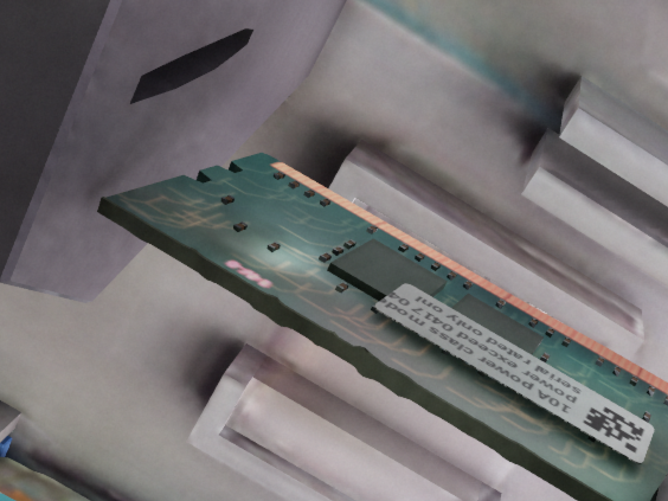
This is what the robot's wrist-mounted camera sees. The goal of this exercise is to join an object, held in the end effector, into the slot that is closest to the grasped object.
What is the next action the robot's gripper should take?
Swing the object's back end 13° away from the camera, pivoting on its leading end. Move the object 10.6 mm up in the image and 2.3 mm towards the camera. Then push it straight in.
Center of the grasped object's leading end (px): (190, 177)
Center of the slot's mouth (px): (199, 63)
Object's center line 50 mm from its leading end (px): (605, 420)
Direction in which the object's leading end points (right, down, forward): [-0.85, -0.50, 0.13]
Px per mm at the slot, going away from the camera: 2.5
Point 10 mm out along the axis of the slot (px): (285, 115)
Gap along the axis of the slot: 4.4 mm
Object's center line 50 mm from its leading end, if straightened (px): (590, 413)
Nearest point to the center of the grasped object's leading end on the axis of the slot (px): (237, 86)
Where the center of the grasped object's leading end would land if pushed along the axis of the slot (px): (153, 155)
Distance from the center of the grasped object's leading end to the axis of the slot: 10.9 mm
